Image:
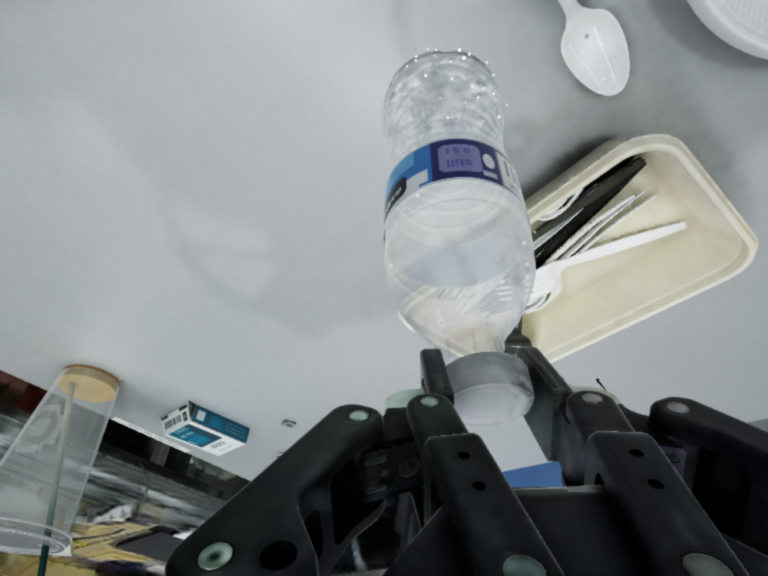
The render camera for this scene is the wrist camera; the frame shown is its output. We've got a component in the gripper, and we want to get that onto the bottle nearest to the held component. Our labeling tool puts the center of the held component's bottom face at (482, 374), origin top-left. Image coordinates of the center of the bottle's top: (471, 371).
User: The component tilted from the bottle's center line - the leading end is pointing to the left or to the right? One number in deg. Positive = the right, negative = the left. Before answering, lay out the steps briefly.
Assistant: Leading end at (482, 374)
10 mm back along its center line: (487, 401)
If it were straight, that would be at (486, 401)
The difference has a component of 1.1 px to the right
At about 3.17 px/mm, that's 1.1 / 3.17 = 0.3 mm
Its rear end leans asin(0.3 / 10) = 2° that way, so its leading end points to the left
Final answer: -2
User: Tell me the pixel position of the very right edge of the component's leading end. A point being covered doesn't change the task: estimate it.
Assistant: (527, 369)
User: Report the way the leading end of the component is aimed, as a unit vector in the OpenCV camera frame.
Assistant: [-0.02, -0.75, 0.66]
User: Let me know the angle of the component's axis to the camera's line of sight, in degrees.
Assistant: 60
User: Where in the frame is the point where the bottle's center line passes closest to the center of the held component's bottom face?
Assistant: (471, 375)
